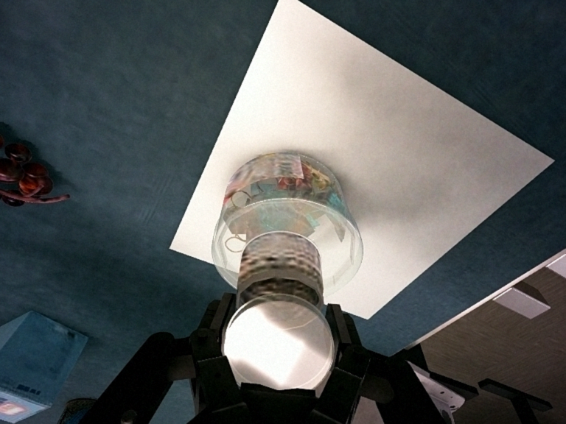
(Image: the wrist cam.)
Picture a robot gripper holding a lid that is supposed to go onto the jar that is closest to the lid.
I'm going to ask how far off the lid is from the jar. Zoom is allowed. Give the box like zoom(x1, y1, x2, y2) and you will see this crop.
zoom(180, 244, 360, 424)
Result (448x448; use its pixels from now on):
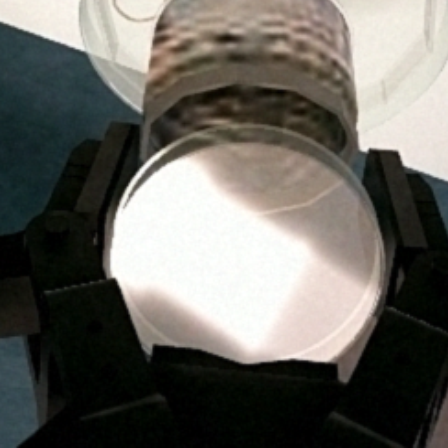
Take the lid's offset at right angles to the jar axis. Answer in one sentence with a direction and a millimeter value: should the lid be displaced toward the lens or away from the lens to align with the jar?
It should be displaced 2.7 mm toward the lens.
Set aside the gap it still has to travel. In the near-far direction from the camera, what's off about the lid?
It's too far from the camera.
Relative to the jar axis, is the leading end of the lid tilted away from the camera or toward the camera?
away
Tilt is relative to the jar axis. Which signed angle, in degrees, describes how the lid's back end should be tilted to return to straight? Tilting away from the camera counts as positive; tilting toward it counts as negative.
+27°
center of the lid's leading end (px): (246, 248)
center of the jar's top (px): (248, 152)
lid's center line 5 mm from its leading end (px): (245, 261)
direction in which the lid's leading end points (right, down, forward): [0.00, -0.19, 0.98]
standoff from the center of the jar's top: 23.1 mm
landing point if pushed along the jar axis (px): (248, 159)
